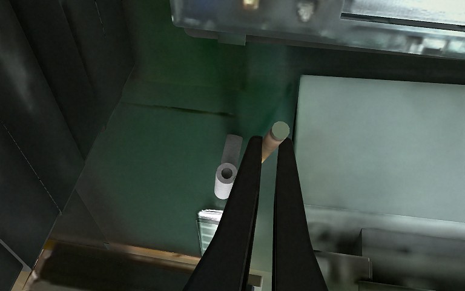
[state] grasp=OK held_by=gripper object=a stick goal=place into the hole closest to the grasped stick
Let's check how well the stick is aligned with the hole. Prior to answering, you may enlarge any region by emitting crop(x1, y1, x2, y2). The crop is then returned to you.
crop(200, 140, 300, 240)
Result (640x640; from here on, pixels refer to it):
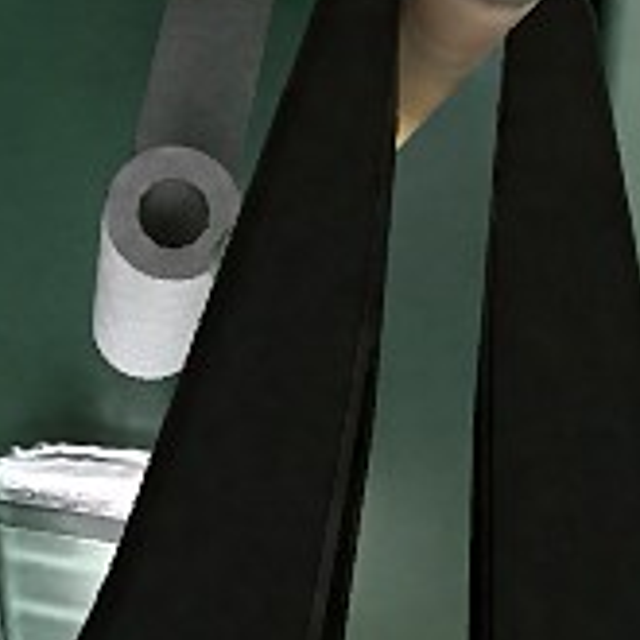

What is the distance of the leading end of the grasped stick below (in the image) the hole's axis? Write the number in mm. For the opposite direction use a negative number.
6.5

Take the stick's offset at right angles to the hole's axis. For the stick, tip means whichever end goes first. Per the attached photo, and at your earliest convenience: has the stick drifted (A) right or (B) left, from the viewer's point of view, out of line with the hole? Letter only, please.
A

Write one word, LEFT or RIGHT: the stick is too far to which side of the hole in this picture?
RIGHT

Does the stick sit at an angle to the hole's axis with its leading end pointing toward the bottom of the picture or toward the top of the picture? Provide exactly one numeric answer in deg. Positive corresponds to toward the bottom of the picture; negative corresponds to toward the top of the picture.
-2

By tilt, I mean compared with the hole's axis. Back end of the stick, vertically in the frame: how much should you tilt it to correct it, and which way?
2°, up

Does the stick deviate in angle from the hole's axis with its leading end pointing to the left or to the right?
left

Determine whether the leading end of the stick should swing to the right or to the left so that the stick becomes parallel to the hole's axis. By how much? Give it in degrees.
right, 4 degrees
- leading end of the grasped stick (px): (240, 266)
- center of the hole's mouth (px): (173, 213)
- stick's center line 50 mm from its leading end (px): (366, 116)
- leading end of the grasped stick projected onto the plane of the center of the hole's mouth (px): (228, 297)
